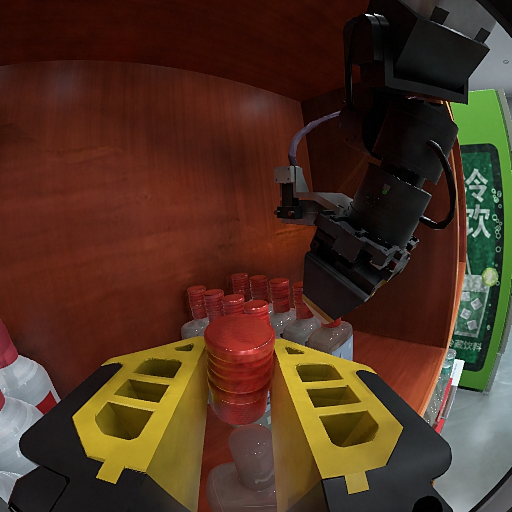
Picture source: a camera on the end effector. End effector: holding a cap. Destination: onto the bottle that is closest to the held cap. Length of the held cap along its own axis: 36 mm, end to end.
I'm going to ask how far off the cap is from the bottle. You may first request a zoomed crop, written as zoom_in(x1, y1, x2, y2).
zoom_in(100, 260, 340, 500)
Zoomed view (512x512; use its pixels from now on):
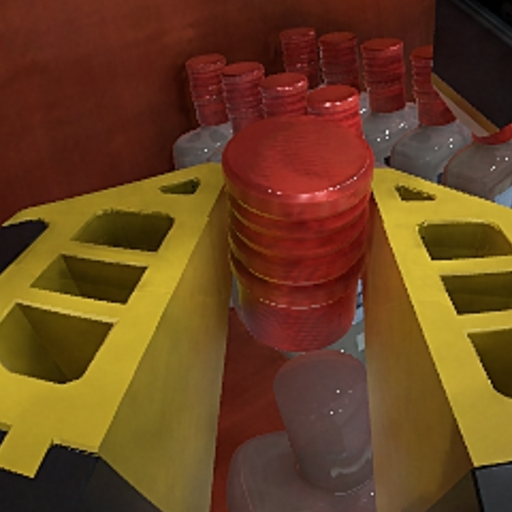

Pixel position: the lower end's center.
(298, 310)

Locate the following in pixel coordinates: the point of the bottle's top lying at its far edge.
(313, 350)

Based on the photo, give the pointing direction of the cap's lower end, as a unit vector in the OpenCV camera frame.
[-0.03, 0.95, 0.30]

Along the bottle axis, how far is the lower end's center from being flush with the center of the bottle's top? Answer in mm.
16.8 mm

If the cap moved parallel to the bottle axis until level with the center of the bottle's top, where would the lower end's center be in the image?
(310, 367)

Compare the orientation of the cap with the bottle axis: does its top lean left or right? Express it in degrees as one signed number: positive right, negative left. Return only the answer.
7

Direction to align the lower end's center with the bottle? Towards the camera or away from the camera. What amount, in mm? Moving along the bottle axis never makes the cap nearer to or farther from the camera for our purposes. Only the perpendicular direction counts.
towards, 4.5 mm

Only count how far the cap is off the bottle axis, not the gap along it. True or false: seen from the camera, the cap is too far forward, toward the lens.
False

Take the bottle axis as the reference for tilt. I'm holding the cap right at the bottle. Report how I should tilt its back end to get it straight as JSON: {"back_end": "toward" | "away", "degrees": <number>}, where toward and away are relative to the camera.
{"back_end": "away", "degrees": 9}

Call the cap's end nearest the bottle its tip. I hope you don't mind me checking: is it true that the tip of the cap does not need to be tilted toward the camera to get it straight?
No
